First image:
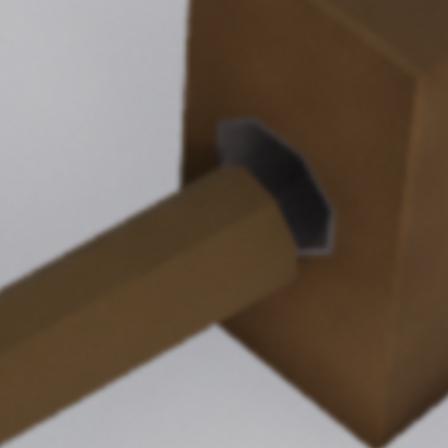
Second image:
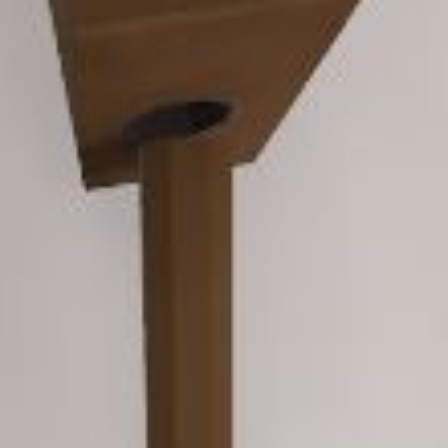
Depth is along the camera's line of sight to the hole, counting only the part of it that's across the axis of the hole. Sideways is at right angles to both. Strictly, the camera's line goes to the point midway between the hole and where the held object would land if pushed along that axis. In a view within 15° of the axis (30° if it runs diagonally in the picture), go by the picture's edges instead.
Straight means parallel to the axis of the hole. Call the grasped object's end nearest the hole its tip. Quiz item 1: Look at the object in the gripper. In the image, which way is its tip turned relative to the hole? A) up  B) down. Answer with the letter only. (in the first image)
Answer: B
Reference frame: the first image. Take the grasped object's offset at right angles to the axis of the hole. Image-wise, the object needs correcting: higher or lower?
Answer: Higher
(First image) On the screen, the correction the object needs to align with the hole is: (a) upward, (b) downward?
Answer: (a) upward
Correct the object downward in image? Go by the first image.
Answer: No
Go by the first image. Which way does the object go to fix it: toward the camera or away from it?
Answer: Toward the camera, 1.2 mm.
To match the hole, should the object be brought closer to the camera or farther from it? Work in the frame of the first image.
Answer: Closer
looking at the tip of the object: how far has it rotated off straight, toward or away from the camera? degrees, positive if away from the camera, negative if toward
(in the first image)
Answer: -6°
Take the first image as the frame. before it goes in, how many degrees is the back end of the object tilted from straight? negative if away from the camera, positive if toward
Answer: -6°
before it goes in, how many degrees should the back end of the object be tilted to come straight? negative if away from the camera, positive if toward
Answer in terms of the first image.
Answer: +6°
